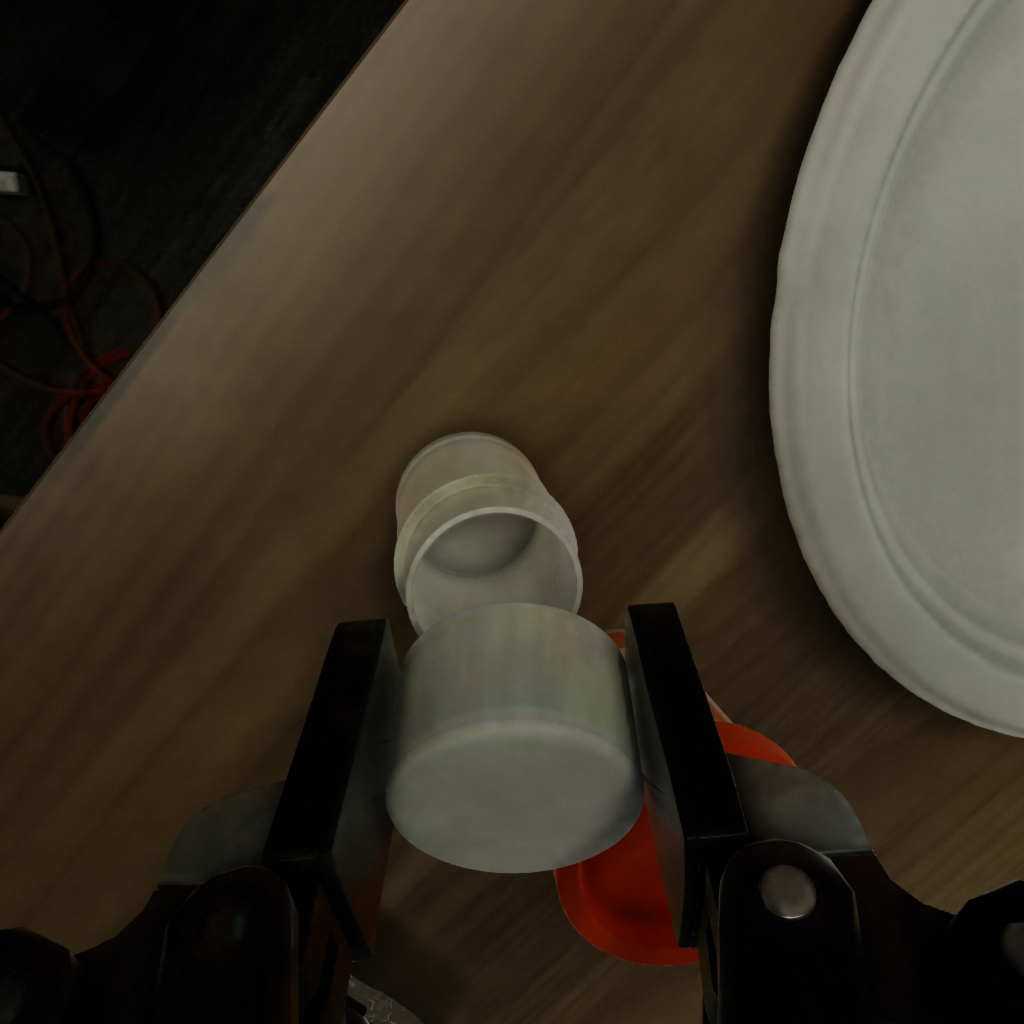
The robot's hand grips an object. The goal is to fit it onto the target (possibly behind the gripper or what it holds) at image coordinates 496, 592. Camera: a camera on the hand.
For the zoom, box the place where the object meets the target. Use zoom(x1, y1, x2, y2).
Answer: zoom(260, 340, 820, 900)
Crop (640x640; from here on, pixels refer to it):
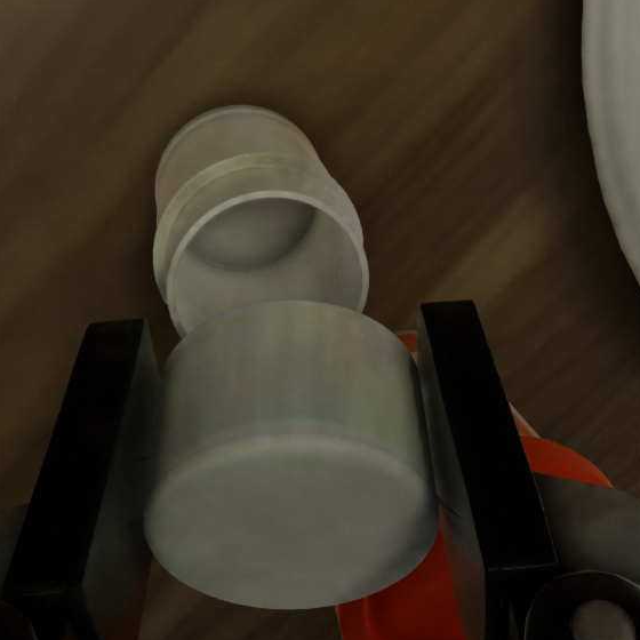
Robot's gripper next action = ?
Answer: Swing the object's back end 12.4 deg right and 15.9 deg toward the camera, pivoting on its leading end. Shift the object 1.6 mm right and 5.3 mm toward the camera. Then guide it straight on.
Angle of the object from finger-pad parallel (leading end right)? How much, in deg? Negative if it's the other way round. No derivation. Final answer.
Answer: 0.2
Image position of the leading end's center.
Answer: (289, 393)
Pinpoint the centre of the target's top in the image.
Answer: (270, 288)
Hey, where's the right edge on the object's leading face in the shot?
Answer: (419, 374)
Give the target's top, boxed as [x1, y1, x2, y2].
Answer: [166, 190, 369, 379]
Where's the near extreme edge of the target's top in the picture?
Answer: (241, 195)
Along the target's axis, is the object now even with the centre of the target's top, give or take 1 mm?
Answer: No
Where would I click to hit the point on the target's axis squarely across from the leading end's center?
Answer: (291, 353)
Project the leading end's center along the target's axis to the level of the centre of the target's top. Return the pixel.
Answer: (269, 323)
